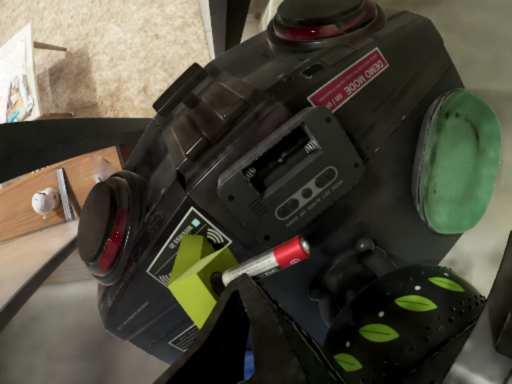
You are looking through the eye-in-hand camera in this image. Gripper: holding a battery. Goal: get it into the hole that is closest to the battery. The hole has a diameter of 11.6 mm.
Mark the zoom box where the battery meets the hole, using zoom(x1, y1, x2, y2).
zoom(180, 210, 300, 330)
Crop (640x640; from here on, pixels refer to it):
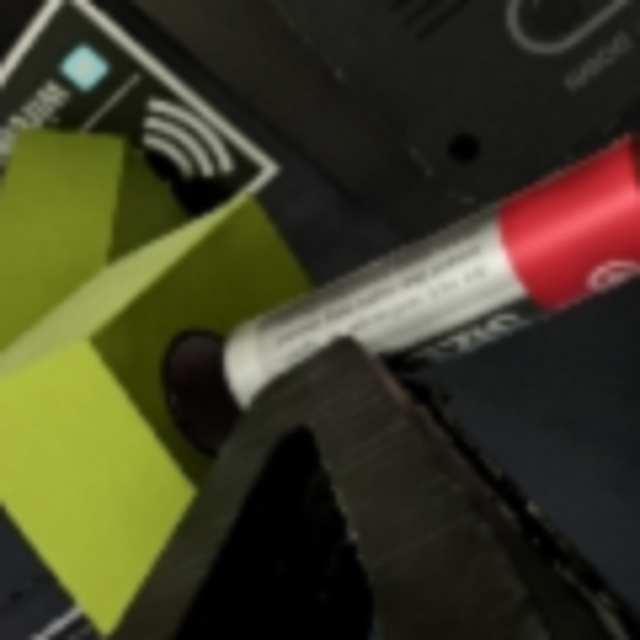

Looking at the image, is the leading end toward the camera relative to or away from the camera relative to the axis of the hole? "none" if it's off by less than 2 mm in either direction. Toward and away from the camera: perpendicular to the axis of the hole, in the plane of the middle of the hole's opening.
away

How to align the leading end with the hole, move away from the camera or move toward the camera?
toward

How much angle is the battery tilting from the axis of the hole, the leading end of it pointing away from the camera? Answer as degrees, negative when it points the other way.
-2

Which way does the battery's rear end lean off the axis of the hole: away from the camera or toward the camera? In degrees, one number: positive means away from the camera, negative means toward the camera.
+2

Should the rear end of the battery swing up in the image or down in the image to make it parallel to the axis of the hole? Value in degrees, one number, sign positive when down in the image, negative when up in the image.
0

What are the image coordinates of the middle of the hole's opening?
(214, 394)

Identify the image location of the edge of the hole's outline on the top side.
(189, 337)

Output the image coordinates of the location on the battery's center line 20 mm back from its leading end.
(430, 301)

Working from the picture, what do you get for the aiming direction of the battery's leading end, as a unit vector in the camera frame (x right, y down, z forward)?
[-0.79, 0.50, 0.36]

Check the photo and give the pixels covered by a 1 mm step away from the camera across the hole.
7.0

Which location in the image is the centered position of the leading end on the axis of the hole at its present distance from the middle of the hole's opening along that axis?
(240, 383)

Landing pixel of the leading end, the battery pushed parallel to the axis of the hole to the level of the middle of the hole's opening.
(233, 387)
